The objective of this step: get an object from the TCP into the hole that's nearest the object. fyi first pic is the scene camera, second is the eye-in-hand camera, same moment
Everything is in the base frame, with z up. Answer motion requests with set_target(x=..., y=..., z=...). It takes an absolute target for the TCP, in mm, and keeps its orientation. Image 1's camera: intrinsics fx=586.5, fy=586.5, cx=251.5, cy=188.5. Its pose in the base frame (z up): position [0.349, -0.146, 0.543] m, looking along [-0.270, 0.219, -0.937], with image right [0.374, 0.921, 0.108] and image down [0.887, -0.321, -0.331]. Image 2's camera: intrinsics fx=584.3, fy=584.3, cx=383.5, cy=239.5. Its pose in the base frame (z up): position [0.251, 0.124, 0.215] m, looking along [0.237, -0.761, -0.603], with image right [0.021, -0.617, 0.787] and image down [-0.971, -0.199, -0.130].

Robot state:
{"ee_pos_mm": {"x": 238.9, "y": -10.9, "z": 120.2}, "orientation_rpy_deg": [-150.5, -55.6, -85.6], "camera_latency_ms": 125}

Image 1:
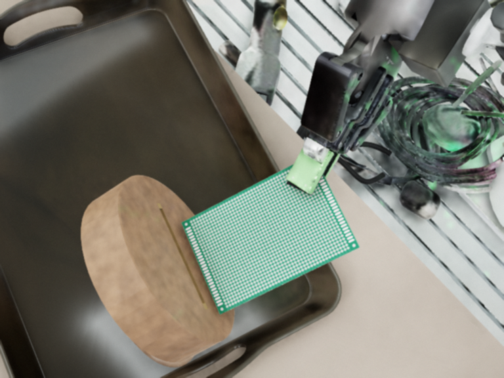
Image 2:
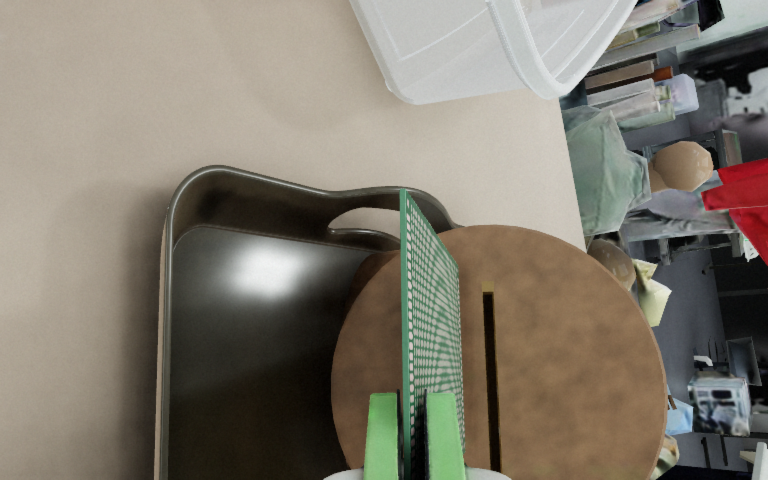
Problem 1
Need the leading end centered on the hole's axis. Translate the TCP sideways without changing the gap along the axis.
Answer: set_target(x=225.8, y=-18.6, z=131.8)
